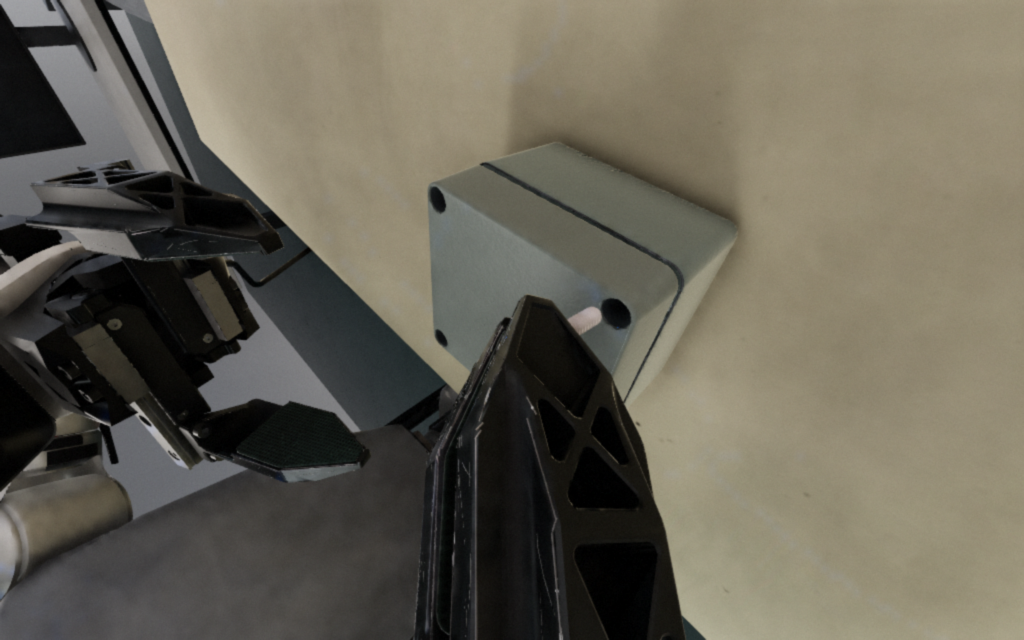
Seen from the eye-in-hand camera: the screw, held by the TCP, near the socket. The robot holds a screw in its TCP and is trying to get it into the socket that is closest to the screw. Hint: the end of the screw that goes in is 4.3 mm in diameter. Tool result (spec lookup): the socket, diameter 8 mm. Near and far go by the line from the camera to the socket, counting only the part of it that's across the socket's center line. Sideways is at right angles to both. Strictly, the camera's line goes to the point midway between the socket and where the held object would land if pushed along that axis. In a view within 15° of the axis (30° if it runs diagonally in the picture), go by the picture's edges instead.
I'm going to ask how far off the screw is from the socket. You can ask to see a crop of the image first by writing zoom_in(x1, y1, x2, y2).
zoom_in(540, 220, 670, 350)
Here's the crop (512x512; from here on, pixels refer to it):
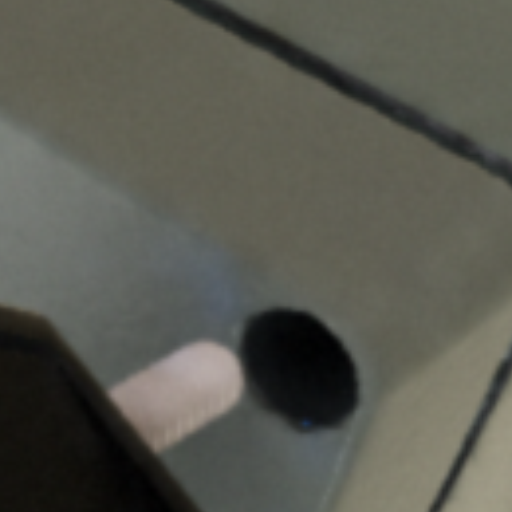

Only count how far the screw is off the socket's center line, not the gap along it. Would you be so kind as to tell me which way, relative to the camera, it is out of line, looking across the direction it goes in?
Toward the camera

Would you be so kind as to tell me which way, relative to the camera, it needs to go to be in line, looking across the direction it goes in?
Away from the camera

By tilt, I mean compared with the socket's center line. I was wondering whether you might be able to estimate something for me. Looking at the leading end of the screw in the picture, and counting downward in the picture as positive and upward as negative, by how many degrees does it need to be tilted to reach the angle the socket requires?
-4.7°

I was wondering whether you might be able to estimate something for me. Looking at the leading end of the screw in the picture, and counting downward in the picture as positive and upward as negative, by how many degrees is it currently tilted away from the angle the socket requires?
+4.7°

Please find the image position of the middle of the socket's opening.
x=295, y=371

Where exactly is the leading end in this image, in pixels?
x=219, y=370

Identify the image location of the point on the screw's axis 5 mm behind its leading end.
x=160, y=405

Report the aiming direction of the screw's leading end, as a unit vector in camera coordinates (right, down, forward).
[0.74, -0.38, 0.55]

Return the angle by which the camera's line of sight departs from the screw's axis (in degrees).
46.1 deg

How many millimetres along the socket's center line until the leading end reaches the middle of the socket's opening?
9.2 mm

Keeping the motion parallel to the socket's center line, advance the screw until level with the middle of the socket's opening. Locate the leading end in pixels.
x=310, y=301

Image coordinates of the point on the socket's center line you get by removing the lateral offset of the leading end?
x=206, y=441
